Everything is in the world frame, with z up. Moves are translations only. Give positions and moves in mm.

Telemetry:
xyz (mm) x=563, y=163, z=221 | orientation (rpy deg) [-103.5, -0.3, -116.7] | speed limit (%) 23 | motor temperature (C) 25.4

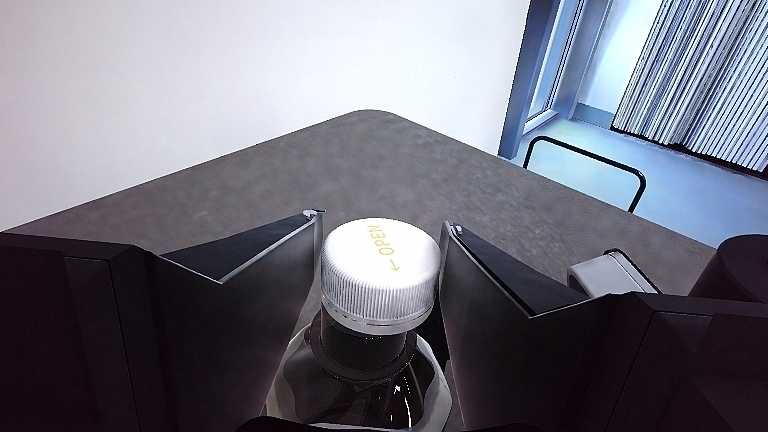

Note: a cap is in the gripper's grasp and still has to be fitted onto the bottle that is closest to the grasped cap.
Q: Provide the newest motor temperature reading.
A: 25.4 C
